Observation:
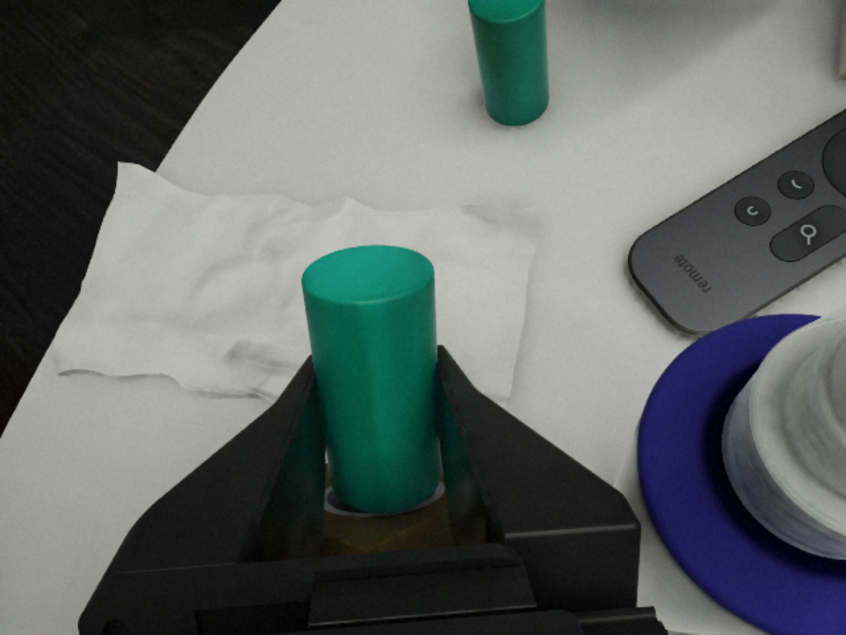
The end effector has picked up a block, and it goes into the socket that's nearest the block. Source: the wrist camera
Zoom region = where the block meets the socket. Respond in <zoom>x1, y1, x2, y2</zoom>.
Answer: <zoom>220, 155, 700, 635</zoom>
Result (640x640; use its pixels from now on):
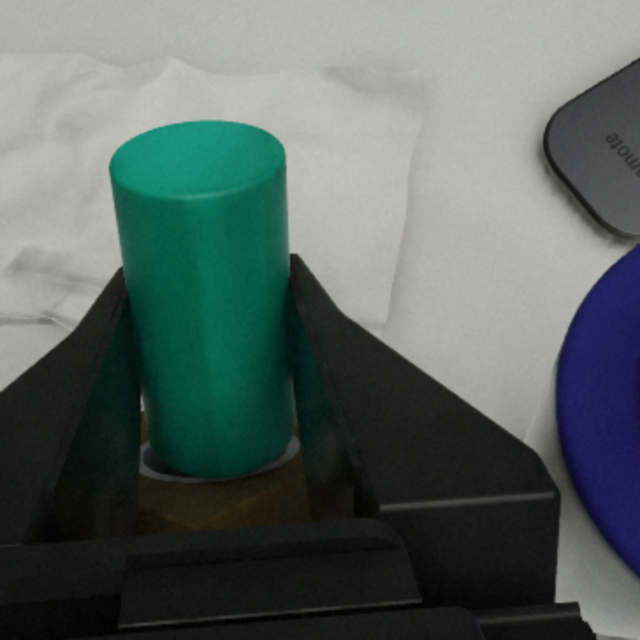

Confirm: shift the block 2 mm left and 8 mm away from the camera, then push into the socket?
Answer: No. Swing the block's rear end 24° away from the camera, pivoting on its leading end. Then make that move, and push it straight in.
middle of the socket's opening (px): [215, 450]
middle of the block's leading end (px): [222, 425]
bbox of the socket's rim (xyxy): [142, 426, 287, 477]
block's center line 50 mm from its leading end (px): [201, 205]
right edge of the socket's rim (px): [287, 442]
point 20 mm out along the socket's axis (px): [207, 355]
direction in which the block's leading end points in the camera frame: [0.05, 0.87, 0.49]
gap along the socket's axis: 7 mm
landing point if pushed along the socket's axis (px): [225, 462]
